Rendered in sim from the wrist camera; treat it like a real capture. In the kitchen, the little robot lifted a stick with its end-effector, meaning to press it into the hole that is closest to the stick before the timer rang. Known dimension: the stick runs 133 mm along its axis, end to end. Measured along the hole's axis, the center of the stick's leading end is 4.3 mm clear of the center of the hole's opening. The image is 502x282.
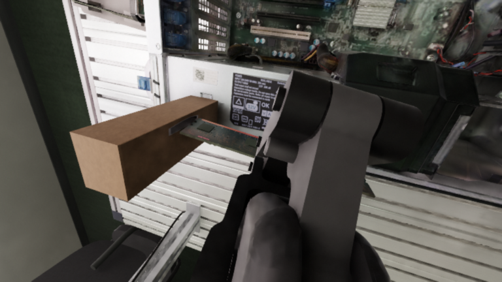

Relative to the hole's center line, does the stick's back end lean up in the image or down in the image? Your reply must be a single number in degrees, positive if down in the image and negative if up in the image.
5
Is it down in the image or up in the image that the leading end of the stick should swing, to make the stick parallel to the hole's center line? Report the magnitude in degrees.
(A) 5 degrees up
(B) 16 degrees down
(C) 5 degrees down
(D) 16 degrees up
C
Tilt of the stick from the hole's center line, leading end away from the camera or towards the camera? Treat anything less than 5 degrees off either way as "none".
Towards
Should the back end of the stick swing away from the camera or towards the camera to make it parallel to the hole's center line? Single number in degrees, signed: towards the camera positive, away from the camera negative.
9
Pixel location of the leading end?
(190, 124)
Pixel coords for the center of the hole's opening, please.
(185, 123)
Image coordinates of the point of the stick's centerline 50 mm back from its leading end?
(254, 145)
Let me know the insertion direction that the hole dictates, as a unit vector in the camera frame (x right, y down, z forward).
[-0.95, -0.23, 0.20]
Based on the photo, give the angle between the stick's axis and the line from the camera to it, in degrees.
69 degrees
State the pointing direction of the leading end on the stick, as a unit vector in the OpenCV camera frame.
[-0.95, -0.31, 0.05]
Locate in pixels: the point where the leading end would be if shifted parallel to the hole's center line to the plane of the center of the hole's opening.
(185, 123)
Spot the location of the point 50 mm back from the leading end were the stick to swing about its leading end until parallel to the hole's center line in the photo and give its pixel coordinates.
(254, 140)
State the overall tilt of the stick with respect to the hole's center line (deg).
10 degrees
